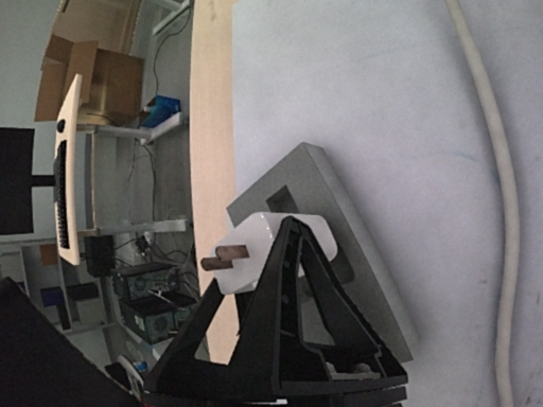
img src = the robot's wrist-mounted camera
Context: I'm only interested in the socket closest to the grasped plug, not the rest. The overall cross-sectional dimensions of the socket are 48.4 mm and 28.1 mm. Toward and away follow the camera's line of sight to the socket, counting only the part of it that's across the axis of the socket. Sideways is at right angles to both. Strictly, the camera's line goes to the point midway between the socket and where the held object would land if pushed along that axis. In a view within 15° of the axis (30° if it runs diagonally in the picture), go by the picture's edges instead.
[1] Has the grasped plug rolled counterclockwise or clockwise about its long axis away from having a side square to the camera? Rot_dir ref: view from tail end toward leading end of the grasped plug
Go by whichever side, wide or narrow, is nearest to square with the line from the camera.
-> Counterclockwise
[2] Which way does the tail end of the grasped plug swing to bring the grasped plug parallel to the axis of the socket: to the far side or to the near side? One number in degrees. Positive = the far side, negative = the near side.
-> -2
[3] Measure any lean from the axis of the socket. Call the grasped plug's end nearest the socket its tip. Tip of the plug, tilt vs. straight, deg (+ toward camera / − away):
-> 2°
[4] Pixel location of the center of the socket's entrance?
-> (315, 274)
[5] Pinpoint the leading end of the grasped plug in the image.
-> (302, 250)
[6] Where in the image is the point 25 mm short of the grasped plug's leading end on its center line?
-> (273, 253)
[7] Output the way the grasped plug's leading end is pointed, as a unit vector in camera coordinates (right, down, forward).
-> [0.69, 0.07, 0.72]
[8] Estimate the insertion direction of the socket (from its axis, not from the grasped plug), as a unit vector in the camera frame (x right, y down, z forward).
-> [0.62, -0.03, 0.78]
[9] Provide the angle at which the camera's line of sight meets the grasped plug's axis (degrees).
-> 37
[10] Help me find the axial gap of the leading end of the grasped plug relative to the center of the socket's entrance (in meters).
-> 0.0058
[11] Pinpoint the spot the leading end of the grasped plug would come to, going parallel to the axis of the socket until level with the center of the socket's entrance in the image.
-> (307, 249)
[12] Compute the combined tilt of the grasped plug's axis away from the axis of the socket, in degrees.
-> 8
